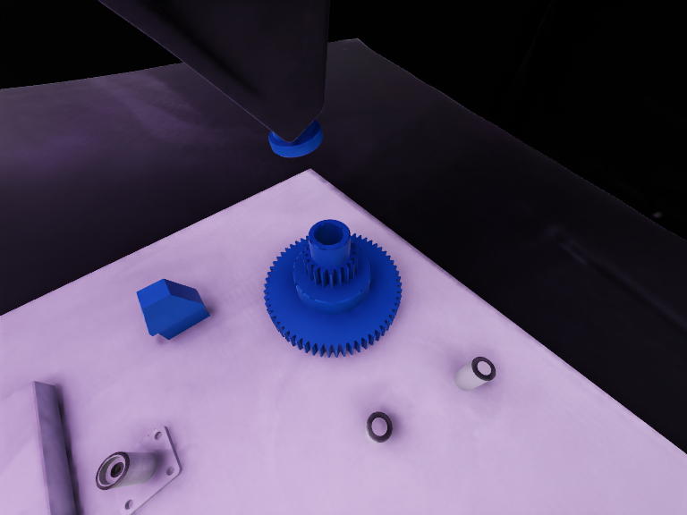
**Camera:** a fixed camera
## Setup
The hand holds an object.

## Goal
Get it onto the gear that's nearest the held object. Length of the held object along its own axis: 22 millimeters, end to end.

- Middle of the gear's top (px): (329, 233)
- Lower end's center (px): (297, 142)
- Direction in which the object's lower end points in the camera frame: [0.13, 0.56, 0.82]
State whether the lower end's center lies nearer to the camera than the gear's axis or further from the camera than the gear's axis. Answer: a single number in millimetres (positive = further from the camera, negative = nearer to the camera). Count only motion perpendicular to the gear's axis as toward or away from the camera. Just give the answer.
6.8
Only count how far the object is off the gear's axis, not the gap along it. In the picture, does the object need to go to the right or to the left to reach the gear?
It needs to go to the right.
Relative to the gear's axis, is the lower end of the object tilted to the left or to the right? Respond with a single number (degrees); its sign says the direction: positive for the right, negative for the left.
8
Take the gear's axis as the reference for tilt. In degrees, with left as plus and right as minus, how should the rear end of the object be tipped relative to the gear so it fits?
-8°
